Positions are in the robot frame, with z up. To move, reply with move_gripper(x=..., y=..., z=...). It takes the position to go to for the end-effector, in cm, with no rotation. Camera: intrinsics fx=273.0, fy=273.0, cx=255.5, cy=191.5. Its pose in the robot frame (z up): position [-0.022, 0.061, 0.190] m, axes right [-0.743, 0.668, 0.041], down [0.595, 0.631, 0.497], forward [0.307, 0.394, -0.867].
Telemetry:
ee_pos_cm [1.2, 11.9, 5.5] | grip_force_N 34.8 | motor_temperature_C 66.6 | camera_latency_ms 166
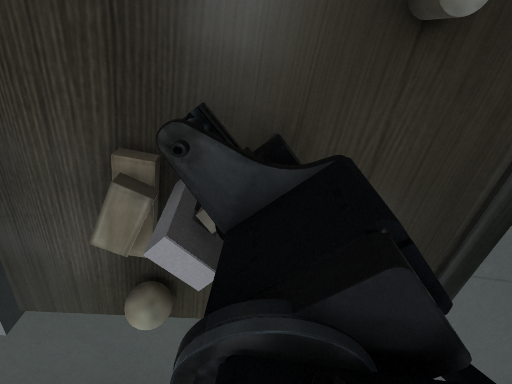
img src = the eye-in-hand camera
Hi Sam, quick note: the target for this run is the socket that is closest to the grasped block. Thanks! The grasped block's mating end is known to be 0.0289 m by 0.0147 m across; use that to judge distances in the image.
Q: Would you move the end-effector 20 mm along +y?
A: move_gripper(x=1.2, y=13.9, z=5.5)
